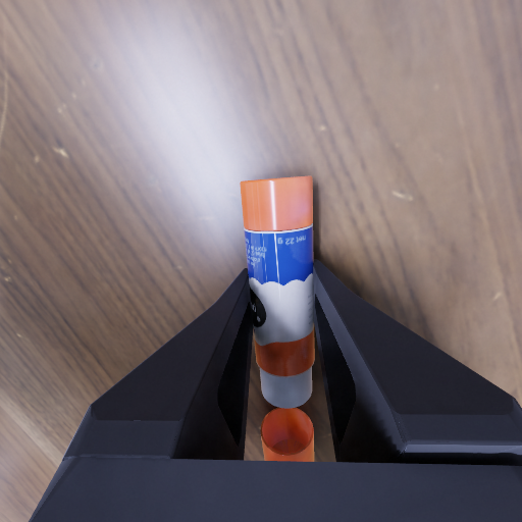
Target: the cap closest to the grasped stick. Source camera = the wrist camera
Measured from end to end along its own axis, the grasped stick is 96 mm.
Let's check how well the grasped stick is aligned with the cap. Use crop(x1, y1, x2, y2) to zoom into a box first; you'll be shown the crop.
crop(170, 200, 480, 510)
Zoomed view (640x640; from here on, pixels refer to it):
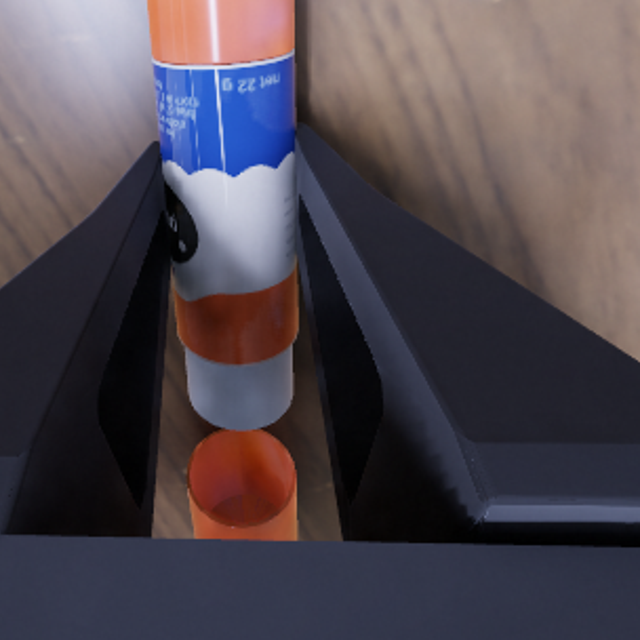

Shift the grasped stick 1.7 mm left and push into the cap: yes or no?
Yes. It's already straight, so go ahead.

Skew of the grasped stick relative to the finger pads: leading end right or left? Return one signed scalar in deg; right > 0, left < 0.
0

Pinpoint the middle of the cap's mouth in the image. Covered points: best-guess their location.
(240, 471)

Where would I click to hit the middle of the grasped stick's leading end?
(240, 387)

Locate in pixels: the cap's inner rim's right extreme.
(291, 469)

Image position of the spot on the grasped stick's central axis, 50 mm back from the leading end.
(229, 191)

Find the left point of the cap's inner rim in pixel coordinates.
(189, 474)

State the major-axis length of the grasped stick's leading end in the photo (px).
105 px

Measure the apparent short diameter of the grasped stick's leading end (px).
80 px

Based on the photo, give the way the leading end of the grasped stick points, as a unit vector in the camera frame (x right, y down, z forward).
[0.07, 0.95, 0.30]

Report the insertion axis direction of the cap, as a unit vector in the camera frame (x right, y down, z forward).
[0.10, 0.95, 0.31]

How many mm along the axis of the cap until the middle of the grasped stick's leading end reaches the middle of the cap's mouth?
26.7 mm

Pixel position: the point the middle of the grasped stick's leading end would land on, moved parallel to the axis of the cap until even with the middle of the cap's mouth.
(247, 472)
